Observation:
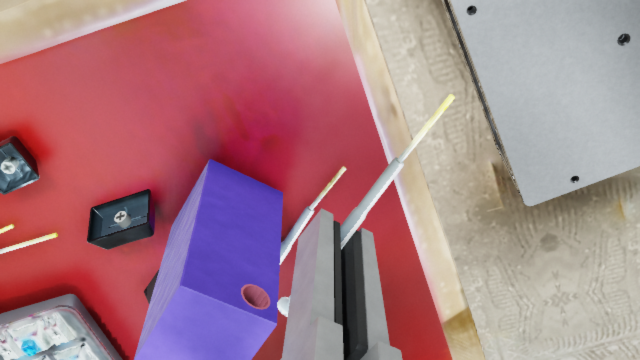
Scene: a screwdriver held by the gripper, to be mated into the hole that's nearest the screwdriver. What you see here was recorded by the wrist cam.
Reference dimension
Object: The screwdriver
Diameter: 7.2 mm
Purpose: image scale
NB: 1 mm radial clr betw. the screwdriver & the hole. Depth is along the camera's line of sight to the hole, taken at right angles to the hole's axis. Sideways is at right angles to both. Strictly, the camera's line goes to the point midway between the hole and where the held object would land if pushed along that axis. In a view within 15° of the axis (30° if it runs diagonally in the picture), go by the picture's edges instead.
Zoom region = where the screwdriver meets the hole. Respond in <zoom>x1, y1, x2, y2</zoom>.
<zoom>220, 230, 350, 360</zoom>
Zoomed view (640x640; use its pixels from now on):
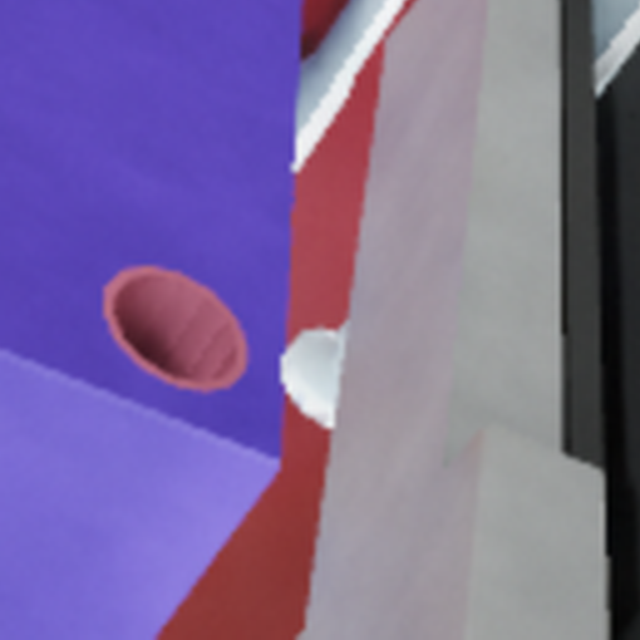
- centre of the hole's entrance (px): [176, 327]
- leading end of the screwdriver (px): [325, 392]
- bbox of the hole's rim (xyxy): [114, 275, 237, 382]
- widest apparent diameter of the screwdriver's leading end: 111 px
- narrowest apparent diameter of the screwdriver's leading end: 67 px
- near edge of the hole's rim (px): [148, 363]
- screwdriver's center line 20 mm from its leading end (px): [489, 180]
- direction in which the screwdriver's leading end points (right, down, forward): [-0.52, 0.73, 0.44]
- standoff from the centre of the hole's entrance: 6.0 mm
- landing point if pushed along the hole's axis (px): [281, 452]
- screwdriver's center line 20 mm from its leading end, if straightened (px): [482, 179]
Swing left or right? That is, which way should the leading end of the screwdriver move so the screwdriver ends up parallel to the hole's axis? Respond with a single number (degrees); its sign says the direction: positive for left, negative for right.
-1
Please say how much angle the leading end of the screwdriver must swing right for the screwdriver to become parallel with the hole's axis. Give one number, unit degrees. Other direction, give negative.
1
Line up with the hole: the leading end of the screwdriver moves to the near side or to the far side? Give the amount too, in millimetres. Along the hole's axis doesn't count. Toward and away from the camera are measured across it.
far side, 4.0 mm
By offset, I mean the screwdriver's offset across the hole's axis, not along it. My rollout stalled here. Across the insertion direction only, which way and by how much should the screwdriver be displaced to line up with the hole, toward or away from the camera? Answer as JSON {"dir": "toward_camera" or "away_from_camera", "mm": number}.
{"dir": "away_from_camera", "mm": 4.0}
